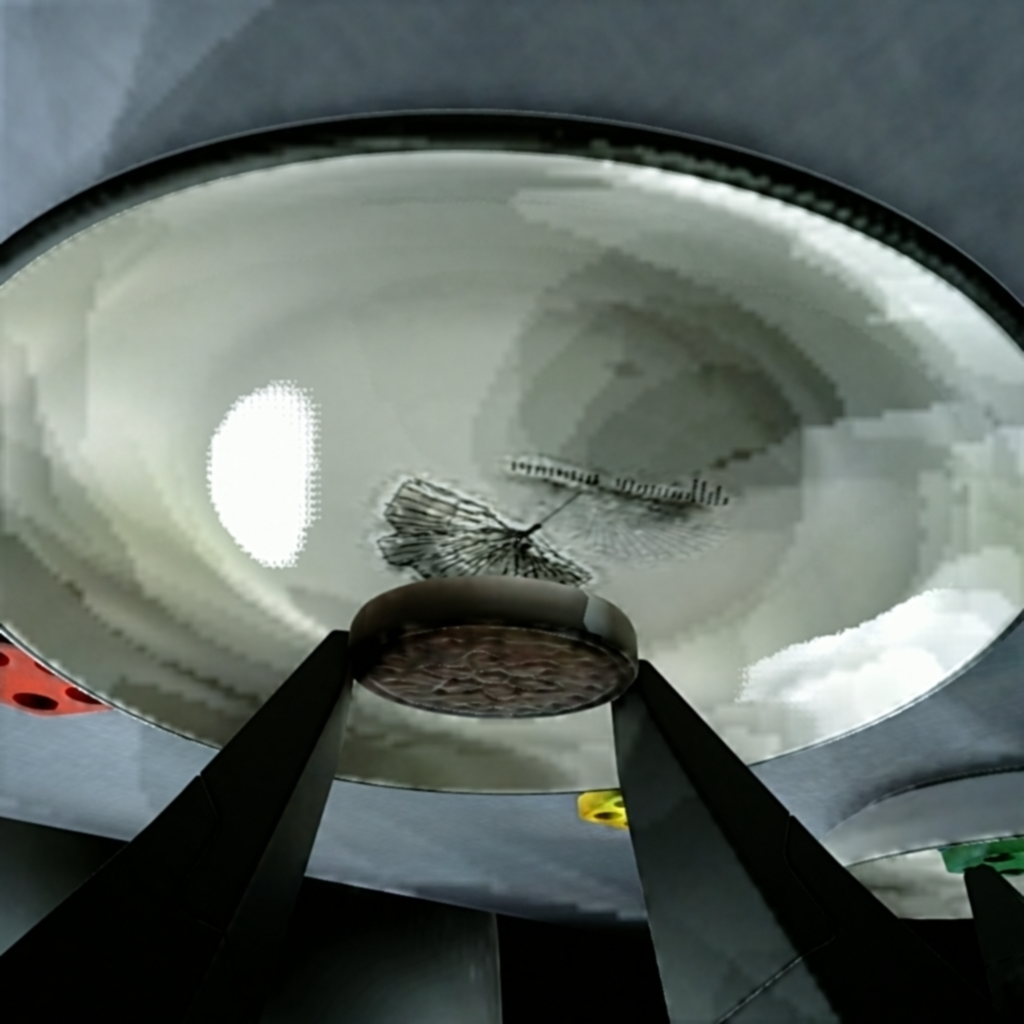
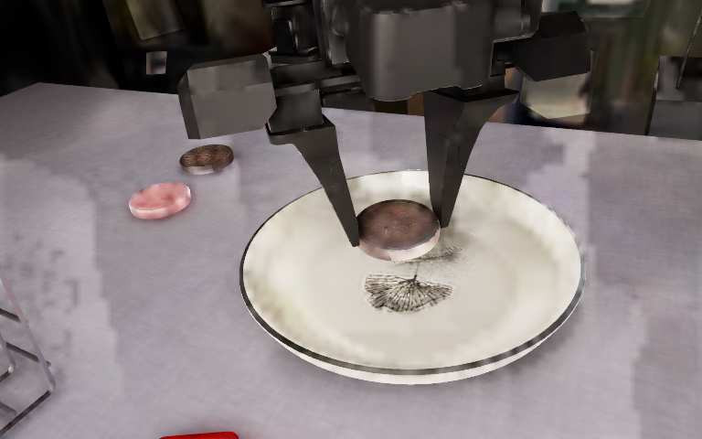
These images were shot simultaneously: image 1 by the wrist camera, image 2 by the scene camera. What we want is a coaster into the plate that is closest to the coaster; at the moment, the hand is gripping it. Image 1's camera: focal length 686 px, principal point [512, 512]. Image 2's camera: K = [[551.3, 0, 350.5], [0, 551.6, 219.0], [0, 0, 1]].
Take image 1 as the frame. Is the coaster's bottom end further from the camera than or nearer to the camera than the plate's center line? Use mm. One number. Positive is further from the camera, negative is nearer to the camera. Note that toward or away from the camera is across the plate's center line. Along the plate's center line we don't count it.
-9

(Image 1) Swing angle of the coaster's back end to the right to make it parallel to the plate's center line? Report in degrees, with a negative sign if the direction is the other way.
+1

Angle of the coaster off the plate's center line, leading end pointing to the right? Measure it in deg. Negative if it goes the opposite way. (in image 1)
+1

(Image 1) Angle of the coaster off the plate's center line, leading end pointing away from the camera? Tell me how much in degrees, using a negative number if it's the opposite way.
-5

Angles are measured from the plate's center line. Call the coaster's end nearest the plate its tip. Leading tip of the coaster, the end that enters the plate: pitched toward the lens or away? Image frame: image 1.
Toward the lens
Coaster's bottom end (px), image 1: [493, 635]
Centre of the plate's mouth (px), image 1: [497, 646]
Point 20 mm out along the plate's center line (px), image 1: [494, 757]
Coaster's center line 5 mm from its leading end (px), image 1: [492, 663]
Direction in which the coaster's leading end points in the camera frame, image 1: [0.03, -0.84, 0.55]
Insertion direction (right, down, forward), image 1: [0.01, -0.78, 0.62]
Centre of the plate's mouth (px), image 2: [405, 246]
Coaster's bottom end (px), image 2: [396, 233]
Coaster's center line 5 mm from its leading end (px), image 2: [395, 226]
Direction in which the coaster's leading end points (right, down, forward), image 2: [0.07, 0.79, 0.61]
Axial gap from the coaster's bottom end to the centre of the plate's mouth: 3 mm
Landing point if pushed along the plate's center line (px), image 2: [396, 238]
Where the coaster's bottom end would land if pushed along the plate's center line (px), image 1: [494, 619]
